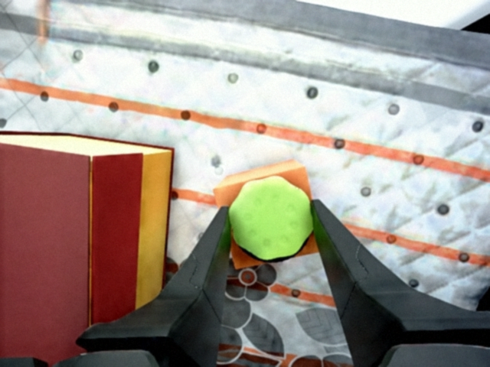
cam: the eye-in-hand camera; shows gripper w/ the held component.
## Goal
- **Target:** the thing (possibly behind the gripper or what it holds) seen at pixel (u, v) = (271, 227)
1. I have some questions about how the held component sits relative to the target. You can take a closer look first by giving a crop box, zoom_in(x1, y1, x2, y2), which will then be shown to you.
zoom_in(160, 120, 320, 280)
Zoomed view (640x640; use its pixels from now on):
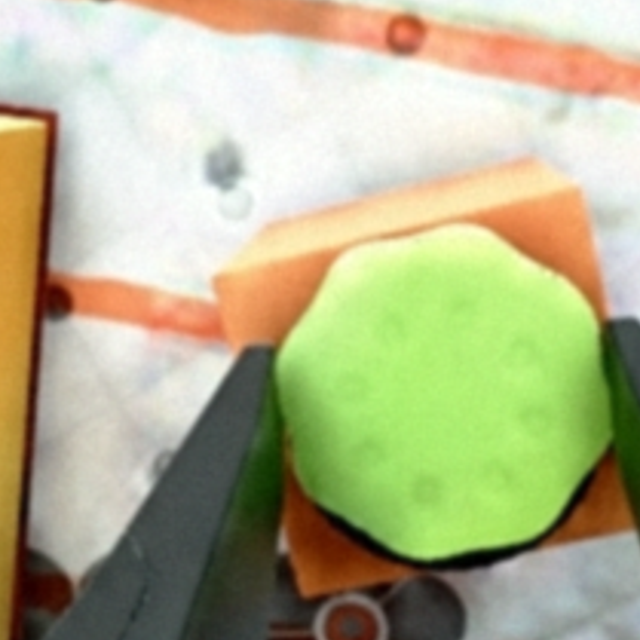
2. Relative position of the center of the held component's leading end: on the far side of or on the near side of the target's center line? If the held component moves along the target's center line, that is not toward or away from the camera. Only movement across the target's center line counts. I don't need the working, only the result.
Near side
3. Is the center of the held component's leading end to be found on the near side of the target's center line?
Yes
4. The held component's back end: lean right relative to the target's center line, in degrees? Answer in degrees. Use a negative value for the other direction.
0
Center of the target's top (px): (444, 431)
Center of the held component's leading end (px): (440, 383)
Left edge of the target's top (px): (288, 443)
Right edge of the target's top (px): (606, 418)
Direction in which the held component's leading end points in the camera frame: [0.08, -0.16, 0.98]
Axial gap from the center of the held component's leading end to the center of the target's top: 2.3 mm
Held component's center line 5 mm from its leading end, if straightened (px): (441, 394)
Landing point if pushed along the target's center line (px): (440, 378)
